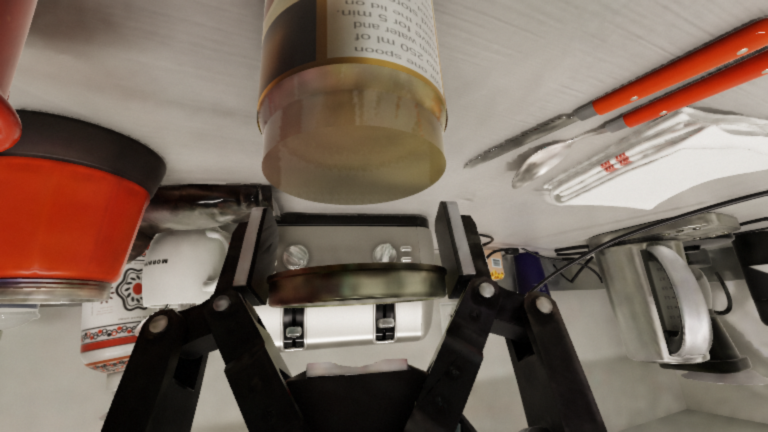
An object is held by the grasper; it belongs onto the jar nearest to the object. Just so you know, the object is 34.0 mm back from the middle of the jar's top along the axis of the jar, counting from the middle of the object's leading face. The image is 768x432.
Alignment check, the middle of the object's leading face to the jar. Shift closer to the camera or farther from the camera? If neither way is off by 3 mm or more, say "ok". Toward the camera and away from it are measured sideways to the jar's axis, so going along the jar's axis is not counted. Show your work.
Leading end at (358, 275), jar at (356, 175)
Gap along the axis ≈ 34.0 mm
Pushed straight on, it lands at (356, 201)
Its miss has a component of 26.0 px farther from the camera
Scale that way ≈ 0.89 px/mm
Offset = 26.0 / 0.89 = 29.2 mm
=> closer
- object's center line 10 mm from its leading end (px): (359, 299)
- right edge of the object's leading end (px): (443, 271)
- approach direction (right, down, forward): [-0.06, -0.95, 0.30]
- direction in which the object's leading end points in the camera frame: [-0.06, -0.96, 0.29]
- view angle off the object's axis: 84°
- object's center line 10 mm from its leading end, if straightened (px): (359, 299)
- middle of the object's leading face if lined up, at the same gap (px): (359, 265)
